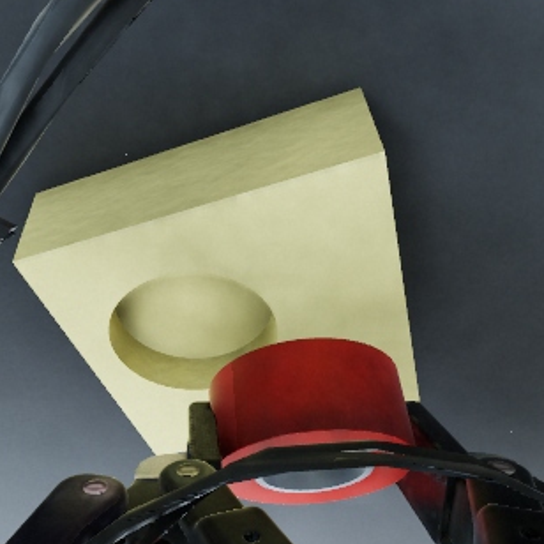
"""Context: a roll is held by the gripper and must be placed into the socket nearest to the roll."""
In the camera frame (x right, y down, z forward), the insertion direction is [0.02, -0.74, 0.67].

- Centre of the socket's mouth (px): [192, 337]
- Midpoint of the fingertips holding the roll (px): [300, 427]

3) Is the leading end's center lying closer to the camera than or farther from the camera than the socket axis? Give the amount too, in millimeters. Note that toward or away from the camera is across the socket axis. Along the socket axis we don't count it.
Closer, 3.4 mm

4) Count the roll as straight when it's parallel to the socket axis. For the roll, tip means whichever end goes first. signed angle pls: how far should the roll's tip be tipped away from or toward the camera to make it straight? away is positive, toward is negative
+10°

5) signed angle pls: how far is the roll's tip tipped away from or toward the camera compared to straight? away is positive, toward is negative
-10°

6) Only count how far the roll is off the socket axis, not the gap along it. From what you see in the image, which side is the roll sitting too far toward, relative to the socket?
The right

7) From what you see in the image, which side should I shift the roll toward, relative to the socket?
The left
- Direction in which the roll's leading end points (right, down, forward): [-0.03, -0.85, 0.53]
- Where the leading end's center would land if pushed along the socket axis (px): [293, 324]
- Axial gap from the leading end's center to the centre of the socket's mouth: 24.9 mm
